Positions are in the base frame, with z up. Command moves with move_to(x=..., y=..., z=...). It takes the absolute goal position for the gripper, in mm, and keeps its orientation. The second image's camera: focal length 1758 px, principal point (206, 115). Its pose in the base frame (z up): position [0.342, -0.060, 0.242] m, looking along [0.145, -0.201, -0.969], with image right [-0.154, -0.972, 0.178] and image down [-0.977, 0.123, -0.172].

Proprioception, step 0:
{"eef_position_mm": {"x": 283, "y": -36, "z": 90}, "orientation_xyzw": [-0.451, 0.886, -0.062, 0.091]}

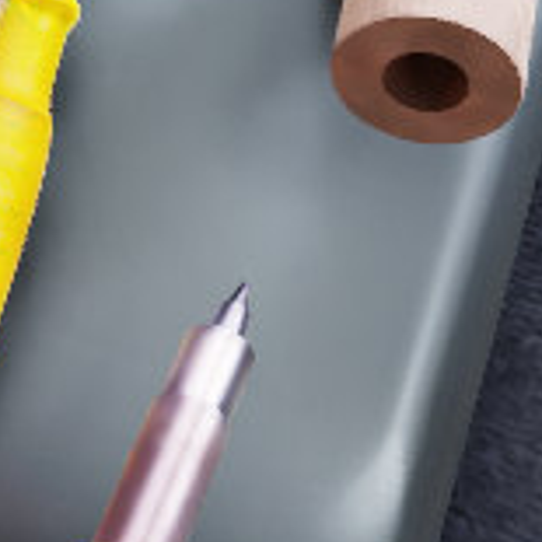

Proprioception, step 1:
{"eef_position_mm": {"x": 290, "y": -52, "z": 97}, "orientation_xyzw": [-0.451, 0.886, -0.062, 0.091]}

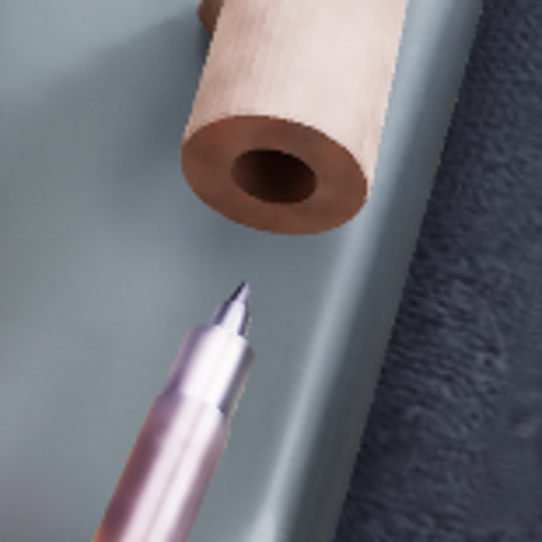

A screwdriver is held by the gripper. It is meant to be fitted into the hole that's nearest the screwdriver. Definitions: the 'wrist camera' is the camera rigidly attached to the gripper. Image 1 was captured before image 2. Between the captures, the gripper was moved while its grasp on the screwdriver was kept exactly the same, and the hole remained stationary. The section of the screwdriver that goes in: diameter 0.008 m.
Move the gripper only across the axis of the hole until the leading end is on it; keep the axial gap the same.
move_to(x=288, y=-52, z=94)
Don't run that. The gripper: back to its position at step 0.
move_to(x=283, y=-36, z=90)
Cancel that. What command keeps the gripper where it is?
move_to(x=290, y=-52, z=97)
